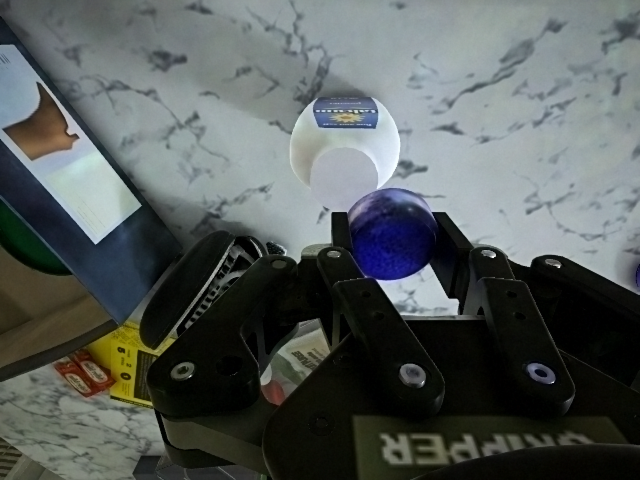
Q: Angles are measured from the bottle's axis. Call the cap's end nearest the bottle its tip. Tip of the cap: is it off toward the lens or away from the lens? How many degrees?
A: Toward the lens, 7°
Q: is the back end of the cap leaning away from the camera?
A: yes
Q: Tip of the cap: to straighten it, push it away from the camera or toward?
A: Away
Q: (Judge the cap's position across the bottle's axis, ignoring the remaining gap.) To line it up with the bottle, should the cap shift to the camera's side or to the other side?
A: the camera's side
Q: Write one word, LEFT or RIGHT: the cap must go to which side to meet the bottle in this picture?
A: LEFT
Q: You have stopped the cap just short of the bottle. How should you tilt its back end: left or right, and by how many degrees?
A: Left, 3°
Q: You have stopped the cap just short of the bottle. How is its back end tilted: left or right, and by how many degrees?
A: Right, 3°
